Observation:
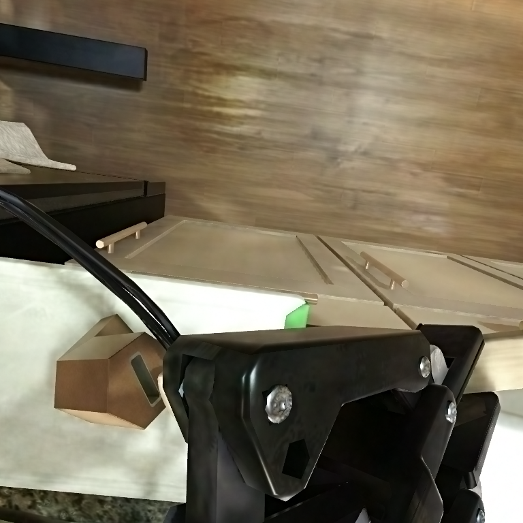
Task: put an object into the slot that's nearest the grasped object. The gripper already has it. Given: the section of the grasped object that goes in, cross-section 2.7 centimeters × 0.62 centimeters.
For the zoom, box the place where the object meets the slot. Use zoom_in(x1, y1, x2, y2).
zoom_in(80, 320, 230, 470)
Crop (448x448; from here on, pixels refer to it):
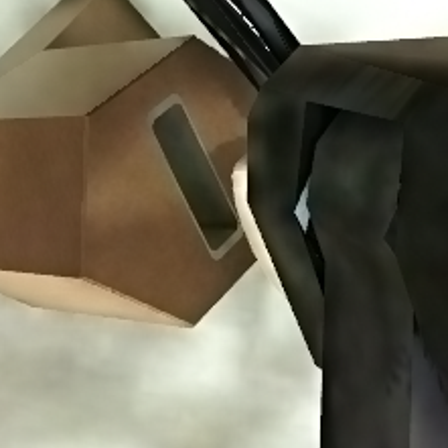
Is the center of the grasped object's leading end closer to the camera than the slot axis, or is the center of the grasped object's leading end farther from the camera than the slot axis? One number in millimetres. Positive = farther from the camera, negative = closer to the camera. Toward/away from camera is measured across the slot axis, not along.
4.1
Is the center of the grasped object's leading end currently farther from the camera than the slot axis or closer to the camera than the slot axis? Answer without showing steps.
Farther
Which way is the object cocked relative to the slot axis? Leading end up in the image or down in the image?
Down
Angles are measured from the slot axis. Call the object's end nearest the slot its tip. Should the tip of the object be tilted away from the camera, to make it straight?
Yes
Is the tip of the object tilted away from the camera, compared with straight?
No
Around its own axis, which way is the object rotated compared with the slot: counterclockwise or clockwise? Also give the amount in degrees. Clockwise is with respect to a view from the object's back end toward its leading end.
4° clockwise
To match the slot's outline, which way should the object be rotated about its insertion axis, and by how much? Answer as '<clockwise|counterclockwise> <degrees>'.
counterclockwise 4
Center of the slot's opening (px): (195, 177)
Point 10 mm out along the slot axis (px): (231, 177)
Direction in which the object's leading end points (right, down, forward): [-0.90, 0.23, 0.38]
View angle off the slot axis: 38°
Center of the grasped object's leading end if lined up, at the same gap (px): (240, 177)
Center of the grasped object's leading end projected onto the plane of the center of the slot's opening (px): (207, 224)
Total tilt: 10°
